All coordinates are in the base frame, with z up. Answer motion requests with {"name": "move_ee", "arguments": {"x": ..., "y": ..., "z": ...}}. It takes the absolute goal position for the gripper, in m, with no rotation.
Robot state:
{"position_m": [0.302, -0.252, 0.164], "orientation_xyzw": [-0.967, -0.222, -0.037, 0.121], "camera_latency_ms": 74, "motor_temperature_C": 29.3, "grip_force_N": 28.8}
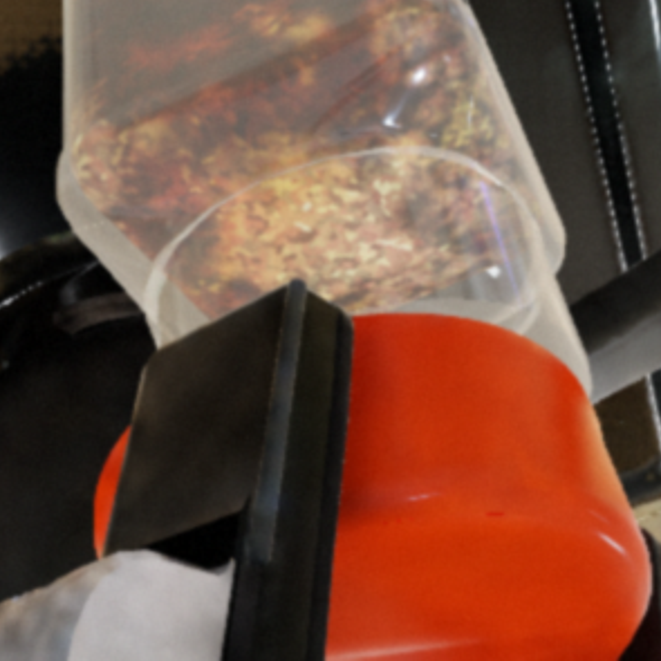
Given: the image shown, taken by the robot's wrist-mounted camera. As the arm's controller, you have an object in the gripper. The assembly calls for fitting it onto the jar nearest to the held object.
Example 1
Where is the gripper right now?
[0.302, -0.252, 0.164]
